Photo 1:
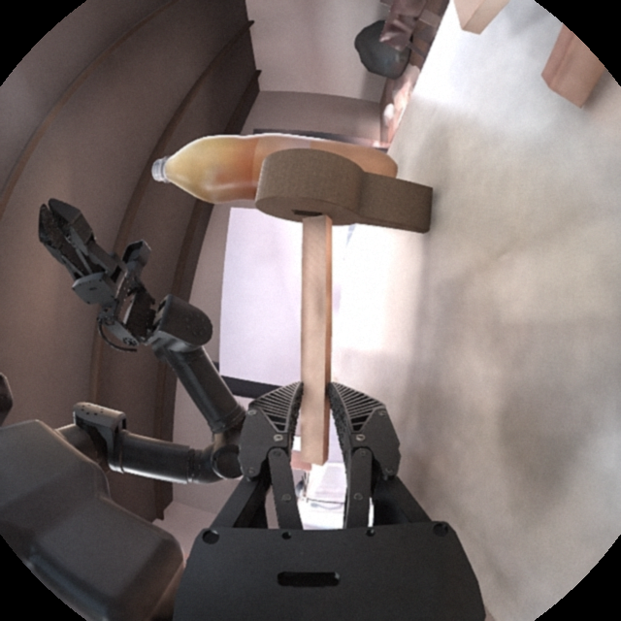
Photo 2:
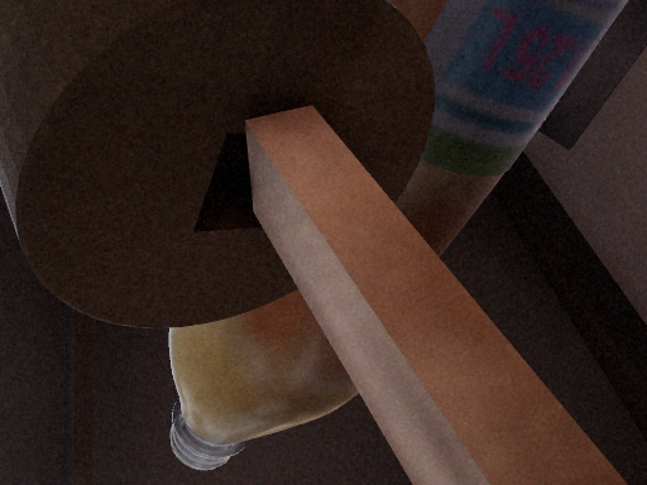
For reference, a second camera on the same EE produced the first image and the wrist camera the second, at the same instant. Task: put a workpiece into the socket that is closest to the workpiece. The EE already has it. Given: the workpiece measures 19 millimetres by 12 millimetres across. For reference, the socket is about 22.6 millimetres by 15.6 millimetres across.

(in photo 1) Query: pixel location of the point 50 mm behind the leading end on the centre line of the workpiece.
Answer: (316, 284)
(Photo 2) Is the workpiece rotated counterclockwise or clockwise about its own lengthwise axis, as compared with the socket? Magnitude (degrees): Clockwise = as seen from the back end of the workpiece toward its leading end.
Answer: counterclockwise, 19.2°
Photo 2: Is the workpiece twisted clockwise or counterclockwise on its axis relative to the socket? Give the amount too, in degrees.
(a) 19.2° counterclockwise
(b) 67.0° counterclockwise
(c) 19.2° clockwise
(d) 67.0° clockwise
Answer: a
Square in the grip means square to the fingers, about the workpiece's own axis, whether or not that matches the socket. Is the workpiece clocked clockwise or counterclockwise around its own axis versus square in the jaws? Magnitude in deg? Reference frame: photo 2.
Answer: counterclockwise, 26.0°
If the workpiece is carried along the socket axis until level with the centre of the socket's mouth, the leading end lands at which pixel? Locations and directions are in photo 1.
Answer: (317, 215)
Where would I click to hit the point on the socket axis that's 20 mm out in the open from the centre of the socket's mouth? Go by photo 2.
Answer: (296, 261)
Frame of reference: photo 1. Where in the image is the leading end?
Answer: (317, 219)
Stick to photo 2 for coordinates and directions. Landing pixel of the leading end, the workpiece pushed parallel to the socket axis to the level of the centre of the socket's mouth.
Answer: (274, 149)
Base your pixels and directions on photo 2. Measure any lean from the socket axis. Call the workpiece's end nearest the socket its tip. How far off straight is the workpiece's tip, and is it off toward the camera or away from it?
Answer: 11.3°, away from the camera
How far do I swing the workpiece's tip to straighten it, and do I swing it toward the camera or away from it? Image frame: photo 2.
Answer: 11.3°, toward the camera
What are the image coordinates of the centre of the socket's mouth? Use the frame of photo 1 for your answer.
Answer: (307, 213)
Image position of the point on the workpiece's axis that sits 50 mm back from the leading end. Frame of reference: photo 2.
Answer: (417, 356)
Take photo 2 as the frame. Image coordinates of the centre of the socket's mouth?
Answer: (248, 183)
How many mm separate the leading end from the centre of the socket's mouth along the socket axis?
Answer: 3.0 mm
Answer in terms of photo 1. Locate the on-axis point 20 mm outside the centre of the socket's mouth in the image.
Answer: (303, 239)
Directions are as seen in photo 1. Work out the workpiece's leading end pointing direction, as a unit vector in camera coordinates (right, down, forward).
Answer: [0.01, -1.00, 0.02]
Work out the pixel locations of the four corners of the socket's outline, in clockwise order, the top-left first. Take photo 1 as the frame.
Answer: (290, 209), (321, 212), (323, 217), (294, 214)
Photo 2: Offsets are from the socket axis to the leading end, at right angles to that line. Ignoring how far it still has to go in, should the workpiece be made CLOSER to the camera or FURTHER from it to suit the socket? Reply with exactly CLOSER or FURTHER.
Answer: FURTHER
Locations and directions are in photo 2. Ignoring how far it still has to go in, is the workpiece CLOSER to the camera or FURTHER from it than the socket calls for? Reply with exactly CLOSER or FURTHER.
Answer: CLOSER
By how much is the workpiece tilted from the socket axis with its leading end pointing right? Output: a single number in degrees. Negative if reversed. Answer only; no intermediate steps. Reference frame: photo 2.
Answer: 0.0
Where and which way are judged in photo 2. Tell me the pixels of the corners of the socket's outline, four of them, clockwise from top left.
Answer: (226, 133), (305, 133), (266, 226), (193, 232)
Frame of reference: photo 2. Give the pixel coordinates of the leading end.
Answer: (281, 160)
